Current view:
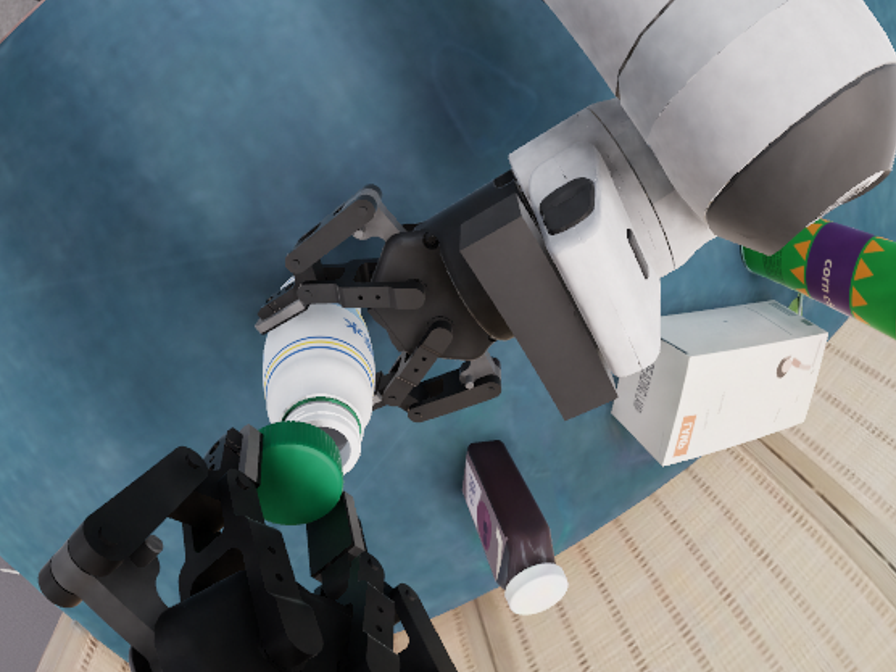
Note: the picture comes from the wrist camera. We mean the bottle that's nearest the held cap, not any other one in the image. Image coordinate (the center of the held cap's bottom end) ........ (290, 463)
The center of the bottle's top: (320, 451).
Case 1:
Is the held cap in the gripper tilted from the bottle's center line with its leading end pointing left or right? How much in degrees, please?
left, 2 deg
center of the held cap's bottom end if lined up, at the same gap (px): (321, 468)
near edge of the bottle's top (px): (321, 418)
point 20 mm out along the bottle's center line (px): (321, 479)
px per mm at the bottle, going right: 2.3
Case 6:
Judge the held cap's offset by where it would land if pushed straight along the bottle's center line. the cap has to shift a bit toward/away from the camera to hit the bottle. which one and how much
away, 2 mm
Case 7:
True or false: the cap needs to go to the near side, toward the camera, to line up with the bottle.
False
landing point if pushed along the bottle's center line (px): (291, 447)
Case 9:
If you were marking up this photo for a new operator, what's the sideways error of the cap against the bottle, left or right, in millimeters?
Left, 13 mm
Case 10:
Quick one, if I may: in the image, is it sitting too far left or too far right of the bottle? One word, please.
left
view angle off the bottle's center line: 35 deg
